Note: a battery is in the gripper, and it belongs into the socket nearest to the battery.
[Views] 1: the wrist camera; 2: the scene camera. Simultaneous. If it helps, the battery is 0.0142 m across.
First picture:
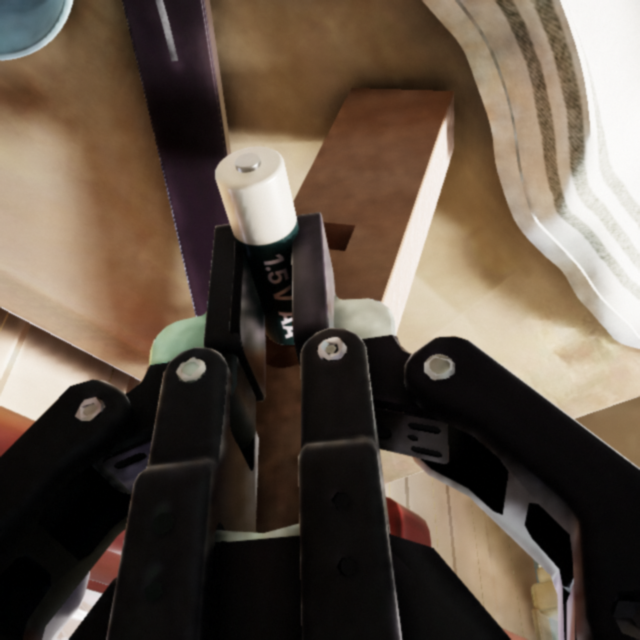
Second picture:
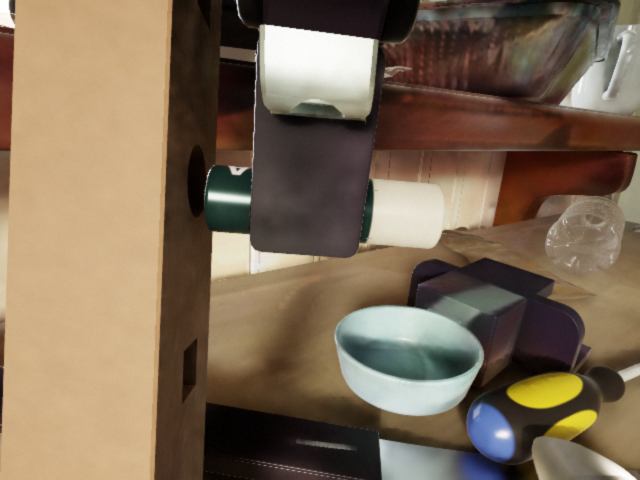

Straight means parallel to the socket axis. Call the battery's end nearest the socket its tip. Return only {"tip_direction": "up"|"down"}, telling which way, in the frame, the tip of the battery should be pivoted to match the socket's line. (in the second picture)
{"tip_direction": "down"}
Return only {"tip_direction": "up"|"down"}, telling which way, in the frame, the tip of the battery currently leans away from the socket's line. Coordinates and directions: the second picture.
{"tip_direction": "up"}
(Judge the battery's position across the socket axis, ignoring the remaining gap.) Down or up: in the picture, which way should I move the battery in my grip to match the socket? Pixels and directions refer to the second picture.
up
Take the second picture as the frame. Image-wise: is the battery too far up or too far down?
Too far down
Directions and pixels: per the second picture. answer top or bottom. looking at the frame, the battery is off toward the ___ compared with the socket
bottom
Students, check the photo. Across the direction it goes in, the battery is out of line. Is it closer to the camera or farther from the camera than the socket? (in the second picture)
Closer
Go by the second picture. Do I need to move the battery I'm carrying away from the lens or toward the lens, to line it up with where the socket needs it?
I need to move it away from the lens.
